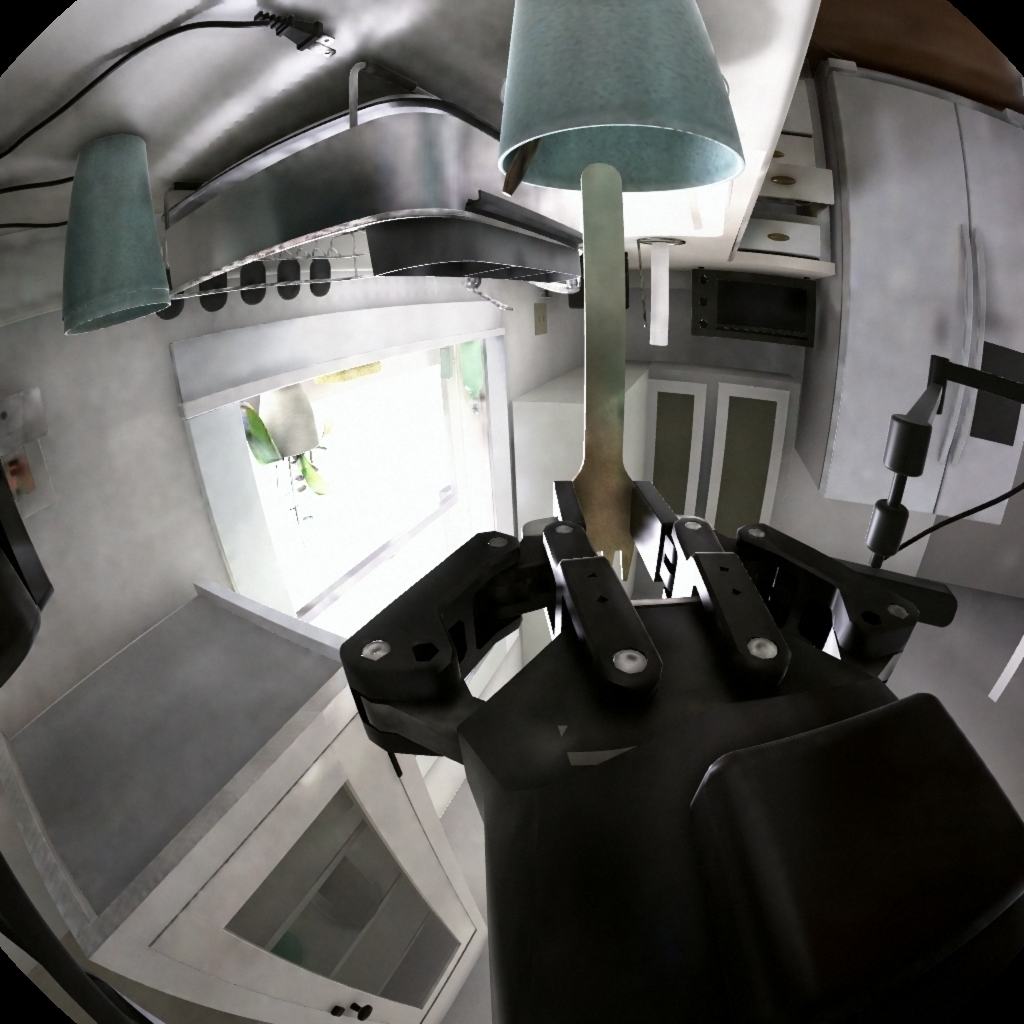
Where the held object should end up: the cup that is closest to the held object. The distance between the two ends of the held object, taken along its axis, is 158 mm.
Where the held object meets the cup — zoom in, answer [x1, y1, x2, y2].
[370, 0, 980, 610]
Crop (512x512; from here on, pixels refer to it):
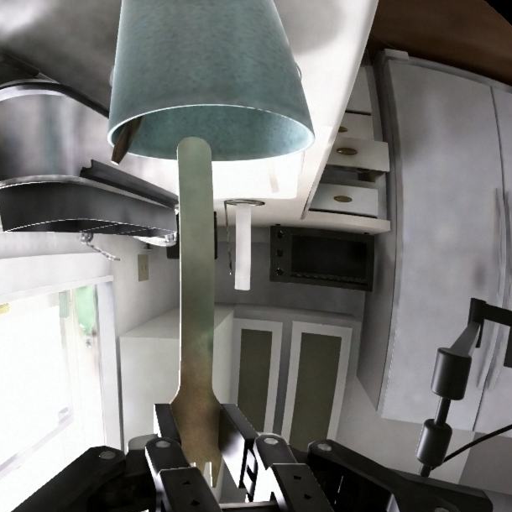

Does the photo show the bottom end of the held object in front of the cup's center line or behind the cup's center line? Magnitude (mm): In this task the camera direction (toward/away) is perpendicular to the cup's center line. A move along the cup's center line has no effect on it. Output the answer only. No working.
9.1 mm in front

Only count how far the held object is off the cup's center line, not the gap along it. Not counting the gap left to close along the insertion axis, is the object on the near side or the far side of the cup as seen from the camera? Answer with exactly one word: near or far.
near

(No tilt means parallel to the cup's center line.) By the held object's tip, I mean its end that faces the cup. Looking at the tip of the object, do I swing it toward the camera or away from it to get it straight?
Toward

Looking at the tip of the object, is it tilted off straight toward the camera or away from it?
Away

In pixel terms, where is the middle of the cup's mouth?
(211, 139)

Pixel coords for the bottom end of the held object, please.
(193, 137)

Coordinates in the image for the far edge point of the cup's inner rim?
(211, 161)

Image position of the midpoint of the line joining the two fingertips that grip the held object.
(193, 424)

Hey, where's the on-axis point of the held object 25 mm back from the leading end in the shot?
(195, 192)

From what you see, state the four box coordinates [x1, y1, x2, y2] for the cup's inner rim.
[111, 105, 311, 161]

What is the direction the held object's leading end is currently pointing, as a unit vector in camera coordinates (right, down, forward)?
[-0.03, -0.93, -0.37]

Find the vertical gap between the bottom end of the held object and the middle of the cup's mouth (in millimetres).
2.0

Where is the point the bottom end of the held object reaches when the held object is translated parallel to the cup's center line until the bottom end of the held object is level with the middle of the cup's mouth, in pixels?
(193, 133)
